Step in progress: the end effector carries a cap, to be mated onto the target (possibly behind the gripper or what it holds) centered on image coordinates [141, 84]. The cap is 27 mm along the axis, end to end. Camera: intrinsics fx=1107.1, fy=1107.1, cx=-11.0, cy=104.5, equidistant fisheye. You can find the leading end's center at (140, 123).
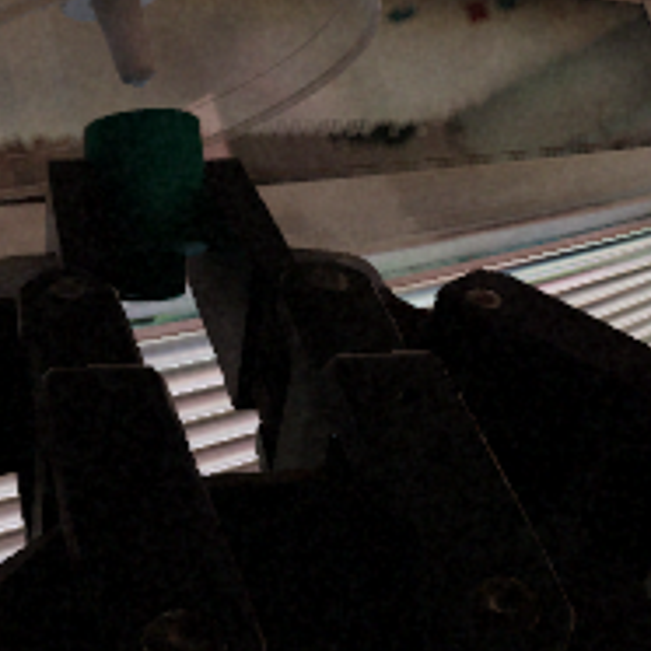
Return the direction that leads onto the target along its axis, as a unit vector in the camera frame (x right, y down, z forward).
[-0.23, -0.91, 0.34]
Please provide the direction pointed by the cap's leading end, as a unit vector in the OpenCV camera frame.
[-0.02, -0.95, 0.31]
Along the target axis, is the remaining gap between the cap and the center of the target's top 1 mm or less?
no
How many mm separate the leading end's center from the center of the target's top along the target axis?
6.2 mm
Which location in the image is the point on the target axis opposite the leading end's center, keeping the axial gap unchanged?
(152, 120)
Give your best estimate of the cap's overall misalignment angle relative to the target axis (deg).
12
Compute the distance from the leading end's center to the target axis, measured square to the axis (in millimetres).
1.8
